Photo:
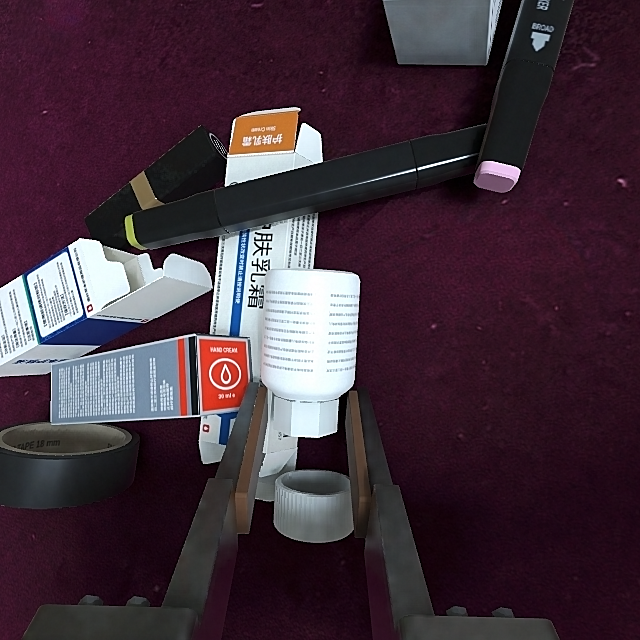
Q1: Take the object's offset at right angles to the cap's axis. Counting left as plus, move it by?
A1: -4.8 mm
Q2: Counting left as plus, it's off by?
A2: 4.8 mm
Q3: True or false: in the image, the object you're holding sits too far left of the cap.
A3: True
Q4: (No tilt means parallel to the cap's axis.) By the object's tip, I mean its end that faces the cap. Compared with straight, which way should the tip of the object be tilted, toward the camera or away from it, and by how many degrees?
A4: Toward the camera, 7°
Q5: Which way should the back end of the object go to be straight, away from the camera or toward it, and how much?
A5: Away from the camera, 7 degrees.
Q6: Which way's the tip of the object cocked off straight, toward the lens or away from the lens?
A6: Away
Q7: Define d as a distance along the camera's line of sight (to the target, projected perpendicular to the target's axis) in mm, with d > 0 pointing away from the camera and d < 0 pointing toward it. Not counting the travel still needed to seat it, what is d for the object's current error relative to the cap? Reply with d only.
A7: -2.1
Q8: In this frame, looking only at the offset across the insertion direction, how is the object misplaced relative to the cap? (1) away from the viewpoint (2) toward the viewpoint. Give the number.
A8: 2
